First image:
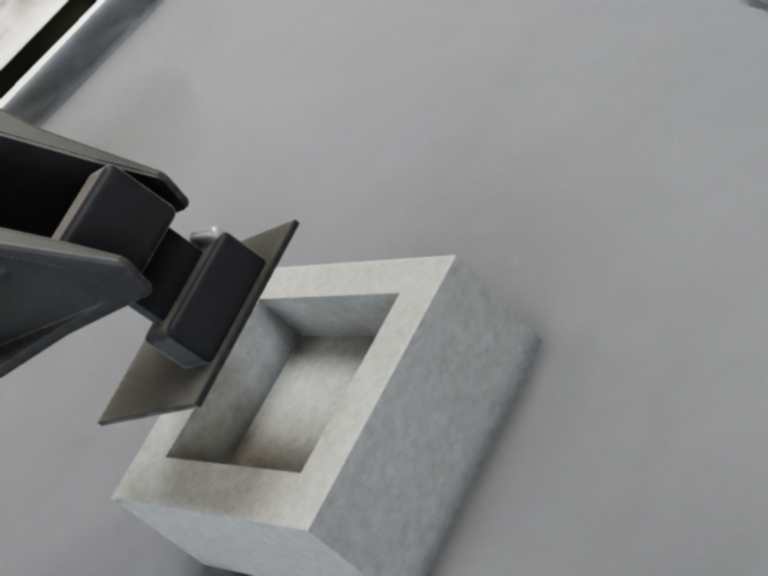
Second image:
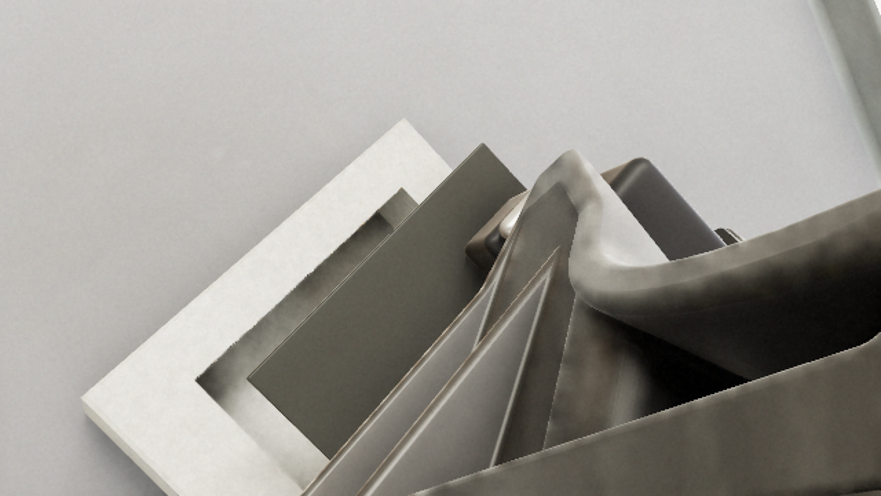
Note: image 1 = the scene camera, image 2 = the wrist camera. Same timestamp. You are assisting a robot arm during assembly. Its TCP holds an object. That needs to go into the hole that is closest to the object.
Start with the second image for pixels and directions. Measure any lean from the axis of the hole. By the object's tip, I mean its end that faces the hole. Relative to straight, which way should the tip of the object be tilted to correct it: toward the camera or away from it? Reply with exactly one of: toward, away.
toward
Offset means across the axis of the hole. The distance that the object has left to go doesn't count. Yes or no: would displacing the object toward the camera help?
Yes
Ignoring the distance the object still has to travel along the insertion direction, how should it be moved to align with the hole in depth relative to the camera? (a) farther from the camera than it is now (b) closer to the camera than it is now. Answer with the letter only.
b
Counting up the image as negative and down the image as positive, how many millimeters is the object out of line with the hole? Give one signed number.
+3.8 mm
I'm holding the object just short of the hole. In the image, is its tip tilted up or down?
Up
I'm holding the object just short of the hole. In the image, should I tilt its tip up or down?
Down
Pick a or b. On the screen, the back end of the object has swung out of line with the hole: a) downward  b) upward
a
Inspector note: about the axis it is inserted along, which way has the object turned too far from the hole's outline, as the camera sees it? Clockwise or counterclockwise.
counterclockwise
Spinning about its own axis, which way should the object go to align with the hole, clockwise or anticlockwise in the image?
It should go clockwise.
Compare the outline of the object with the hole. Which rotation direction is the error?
Counterclockwise
